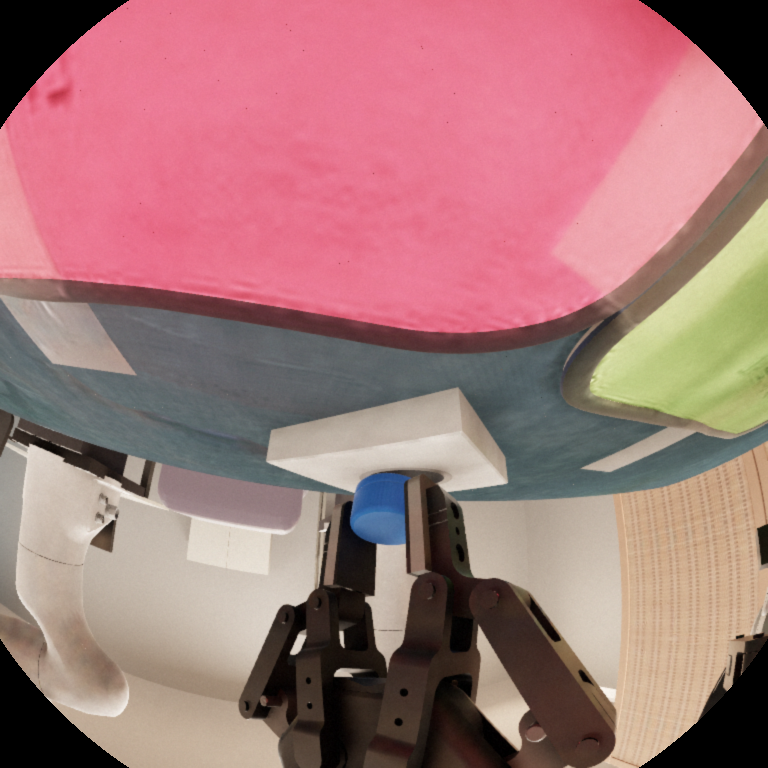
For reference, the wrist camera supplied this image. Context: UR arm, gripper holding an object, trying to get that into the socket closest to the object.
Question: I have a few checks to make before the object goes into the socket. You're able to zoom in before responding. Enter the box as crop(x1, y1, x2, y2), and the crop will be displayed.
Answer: crop(310, 440, 480, 610)
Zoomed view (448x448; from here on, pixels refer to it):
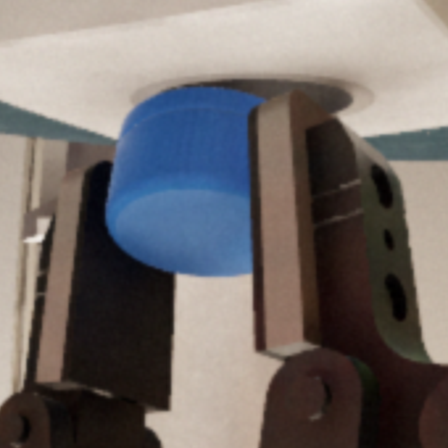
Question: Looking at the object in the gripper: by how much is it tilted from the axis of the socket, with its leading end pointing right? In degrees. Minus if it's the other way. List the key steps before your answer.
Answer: Leading end at (213, 145)
10 mm back along its center line: (207, 196)
If it were straight, that would be at (212, 206)
The difference has a component of 4.4 px left
At about 6.54 px/mm, that's 4.4 / 6.54 = 0.7 mm
Its rear end leans asin(0.7 / 10) = 4° that way, so its leading end points right
So: +4
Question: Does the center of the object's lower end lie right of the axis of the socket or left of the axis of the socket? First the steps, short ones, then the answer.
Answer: Leading end at (213, 145), socket at (252, 103)
Gap along the axis ≈ 7.4 mm
Pushed straight in, it lands at (214, 100)
Its miss has a component of 38.1 px left
Scale that way ≈ 6.16 px/mm
Offset = 38.1 / 6.16 = 6.2 mm
So: left
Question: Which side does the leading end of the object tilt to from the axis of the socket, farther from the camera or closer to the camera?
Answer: farther
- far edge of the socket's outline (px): (250, 123)
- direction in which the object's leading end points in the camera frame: [0.11, -0.54, 0.83]
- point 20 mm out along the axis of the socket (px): (251, 224)
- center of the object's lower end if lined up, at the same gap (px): (252, 147)
